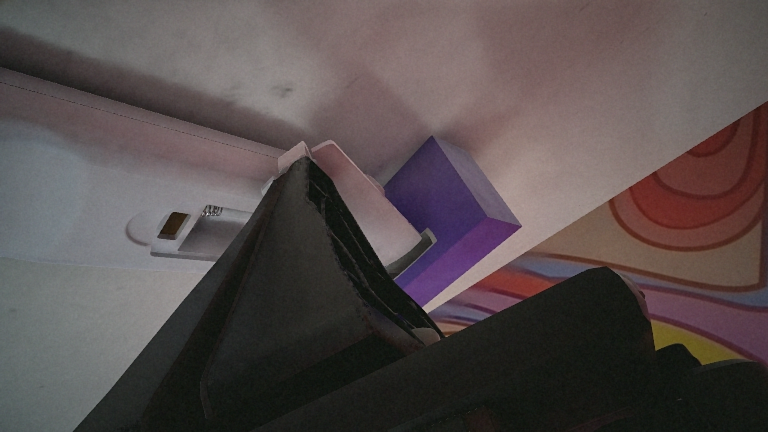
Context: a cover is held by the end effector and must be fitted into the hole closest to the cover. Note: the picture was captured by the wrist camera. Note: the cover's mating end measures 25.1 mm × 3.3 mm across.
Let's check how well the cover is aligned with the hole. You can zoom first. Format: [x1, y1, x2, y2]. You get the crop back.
[160, 70, 500, 410]
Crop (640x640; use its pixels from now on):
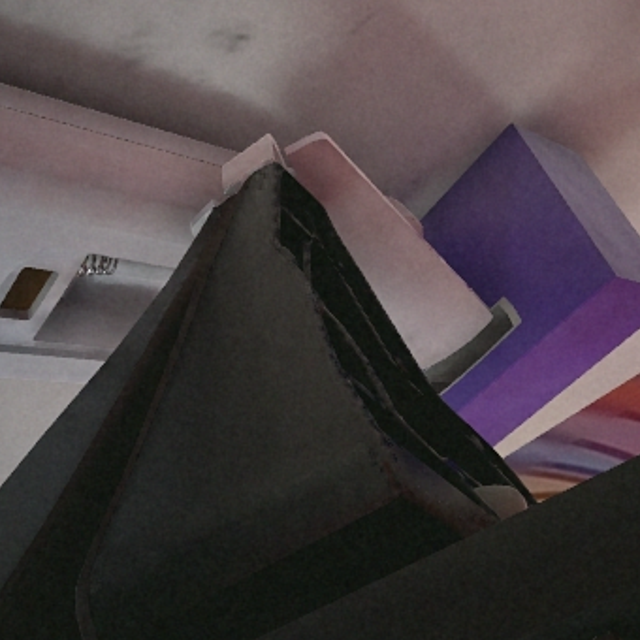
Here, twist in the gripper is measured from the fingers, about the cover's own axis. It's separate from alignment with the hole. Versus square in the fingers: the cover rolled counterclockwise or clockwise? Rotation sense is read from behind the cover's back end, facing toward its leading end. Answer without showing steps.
counterclockwise
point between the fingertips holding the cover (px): [271, 217]
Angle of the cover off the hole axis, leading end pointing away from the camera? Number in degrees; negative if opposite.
9.1
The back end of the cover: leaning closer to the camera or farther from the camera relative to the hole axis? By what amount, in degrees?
closer, 9.1 degrees
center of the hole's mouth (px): [461, 356]
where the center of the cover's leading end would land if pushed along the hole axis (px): [462, 353]
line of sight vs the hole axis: 40.2 degrees
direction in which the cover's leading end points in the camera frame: [0.48, 0.48, 0.73]
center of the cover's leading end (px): [446, 351]
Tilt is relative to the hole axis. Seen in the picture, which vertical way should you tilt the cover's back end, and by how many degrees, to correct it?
Down, 21.0°
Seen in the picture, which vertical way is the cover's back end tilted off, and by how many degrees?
Up, 21.0°
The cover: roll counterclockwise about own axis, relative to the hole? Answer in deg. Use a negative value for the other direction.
0.8
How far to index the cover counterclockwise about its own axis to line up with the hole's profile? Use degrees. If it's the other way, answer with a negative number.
-0.8
